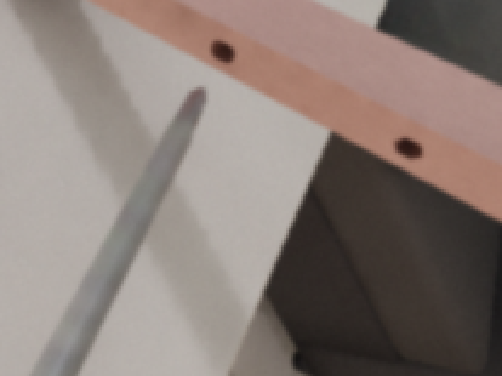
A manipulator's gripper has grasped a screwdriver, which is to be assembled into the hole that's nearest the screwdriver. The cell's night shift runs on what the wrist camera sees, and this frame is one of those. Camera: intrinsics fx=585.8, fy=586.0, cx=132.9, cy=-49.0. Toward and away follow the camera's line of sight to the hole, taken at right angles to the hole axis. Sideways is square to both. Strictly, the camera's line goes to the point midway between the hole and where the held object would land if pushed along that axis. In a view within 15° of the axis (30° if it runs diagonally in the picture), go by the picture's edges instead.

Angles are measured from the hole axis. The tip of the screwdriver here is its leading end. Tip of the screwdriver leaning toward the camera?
No
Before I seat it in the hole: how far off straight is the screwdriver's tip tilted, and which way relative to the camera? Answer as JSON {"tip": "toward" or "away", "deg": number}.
{"tip": "away", "deg": 9}
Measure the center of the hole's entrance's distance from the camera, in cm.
14.4 cm
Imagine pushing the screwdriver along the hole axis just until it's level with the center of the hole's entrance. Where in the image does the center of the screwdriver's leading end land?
[220, 63]
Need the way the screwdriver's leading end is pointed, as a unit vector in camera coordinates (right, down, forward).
[0.40, -0.39, 0.83]
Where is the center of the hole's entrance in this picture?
[222, 52]
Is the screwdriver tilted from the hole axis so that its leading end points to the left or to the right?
left
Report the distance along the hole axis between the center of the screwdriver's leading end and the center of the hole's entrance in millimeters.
10.0 mm
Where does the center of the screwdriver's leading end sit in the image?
[202, 89]
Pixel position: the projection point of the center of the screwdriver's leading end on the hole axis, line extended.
[204, 77]
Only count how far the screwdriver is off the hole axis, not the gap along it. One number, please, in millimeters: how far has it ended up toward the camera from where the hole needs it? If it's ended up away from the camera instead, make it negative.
-3.6 mm
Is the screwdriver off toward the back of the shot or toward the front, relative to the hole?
Toward the back
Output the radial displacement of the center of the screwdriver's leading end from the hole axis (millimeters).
3.8 mm
